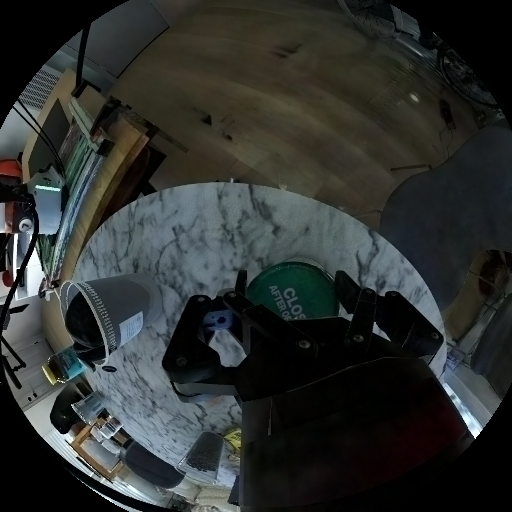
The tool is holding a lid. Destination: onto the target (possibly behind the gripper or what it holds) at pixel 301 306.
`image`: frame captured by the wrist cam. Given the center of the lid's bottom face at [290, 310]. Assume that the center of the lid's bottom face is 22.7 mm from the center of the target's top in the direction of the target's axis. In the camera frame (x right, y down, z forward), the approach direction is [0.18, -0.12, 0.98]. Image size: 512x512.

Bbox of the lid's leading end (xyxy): [241, 260, 336, 352]
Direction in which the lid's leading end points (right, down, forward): [-0.01, -0.06, 1.00]
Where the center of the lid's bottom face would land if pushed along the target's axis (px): [291, 301]
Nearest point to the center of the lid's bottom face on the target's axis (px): [302, 315]
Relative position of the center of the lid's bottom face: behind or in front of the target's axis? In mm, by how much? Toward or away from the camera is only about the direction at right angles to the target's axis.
In front, 6 mm
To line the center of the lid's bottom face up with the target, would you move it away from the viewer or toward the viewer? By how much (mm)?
Away, 6 mm
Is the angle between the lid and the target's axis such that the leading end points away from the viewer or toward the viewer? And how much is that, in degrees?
Away, 2 deg
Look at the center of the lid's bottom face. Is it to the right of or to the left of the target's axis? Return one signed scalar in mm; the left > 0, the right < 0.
+10
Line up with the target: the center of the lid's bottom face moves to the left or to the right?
Right
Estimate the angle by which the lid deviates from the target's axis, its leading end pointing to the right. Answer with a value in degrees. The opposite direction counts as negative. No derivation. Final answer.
-11
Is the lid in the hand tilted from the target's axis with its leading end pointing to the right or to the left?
Left
